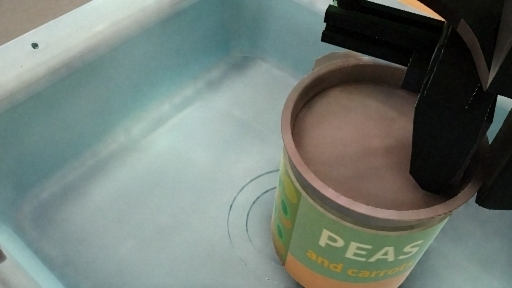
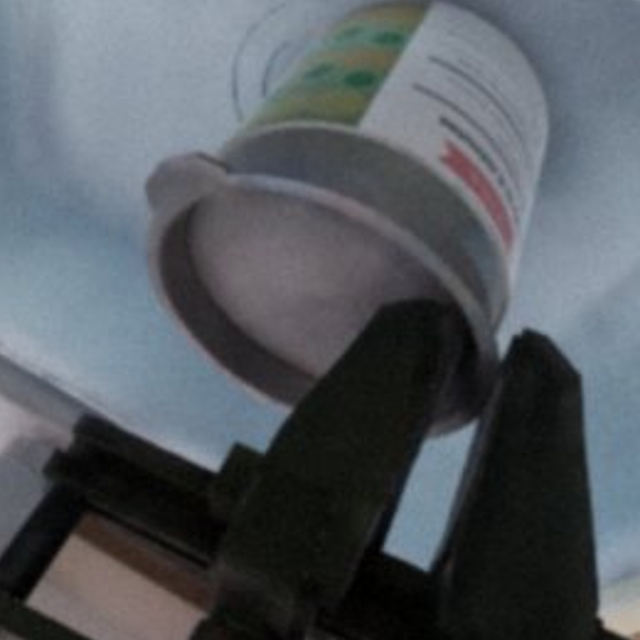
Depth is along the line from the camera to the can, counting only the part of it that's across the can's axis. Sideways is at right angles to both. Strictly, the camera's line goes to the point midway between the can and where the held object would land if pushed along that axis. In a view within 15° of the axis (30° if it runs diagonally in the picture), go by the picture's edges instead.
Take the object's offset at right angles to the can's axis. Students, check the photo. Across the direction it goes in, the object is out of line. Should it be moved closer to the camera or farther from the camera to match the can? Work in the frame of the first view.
Farther
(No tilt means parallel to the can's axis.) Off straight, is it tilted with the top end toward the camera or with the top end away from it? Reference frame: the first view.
Top toward
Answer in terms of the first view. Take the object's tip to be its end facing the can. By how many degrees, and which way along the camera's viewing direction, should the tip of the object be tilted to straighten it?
3.2° toward the camera
